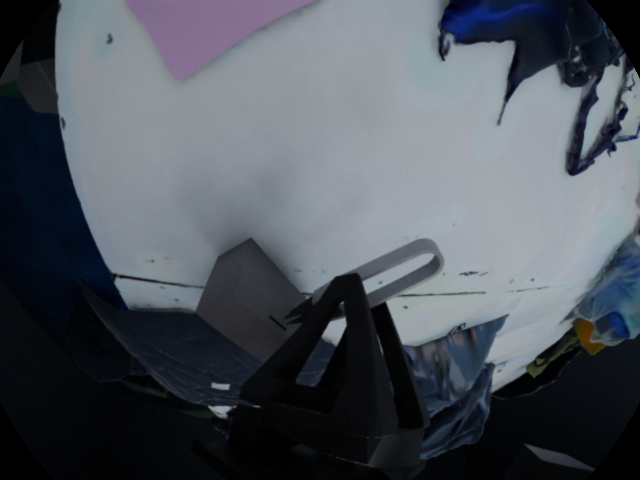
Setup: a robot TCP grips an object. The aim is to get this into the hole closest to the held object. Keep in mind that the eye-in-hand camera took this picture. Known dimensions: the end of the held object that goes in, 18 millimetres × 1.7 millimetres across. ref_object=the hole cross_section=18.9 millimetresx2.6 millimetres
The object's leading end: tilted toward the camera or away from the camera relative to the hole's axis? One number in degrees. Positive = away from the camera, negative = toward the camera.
9
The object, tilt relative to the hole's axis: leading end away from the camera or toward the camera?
away
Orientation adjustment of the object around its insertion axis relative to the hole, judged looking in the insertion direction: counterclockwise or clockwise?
counterclockwise
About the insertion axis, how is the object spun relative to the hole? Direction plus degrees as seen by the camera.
CW 11°
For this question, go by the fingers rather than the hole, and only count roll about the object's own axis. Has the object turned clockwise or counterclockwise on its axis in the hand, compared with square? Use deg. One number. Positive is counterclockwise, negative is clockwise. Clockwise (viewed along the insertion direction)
-19
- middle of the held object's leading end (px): (283, 321)
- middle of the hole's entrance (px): (277, 323)
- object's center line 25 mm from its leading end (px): (313, 310)
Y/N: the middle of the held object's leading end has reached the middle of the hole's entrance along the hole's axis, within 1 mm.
no
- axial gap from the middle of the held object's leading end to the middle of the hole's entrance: 4.9 mm
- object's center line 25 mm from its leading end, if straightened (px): (316, 309)
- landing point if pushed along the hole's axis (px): (278, 324)
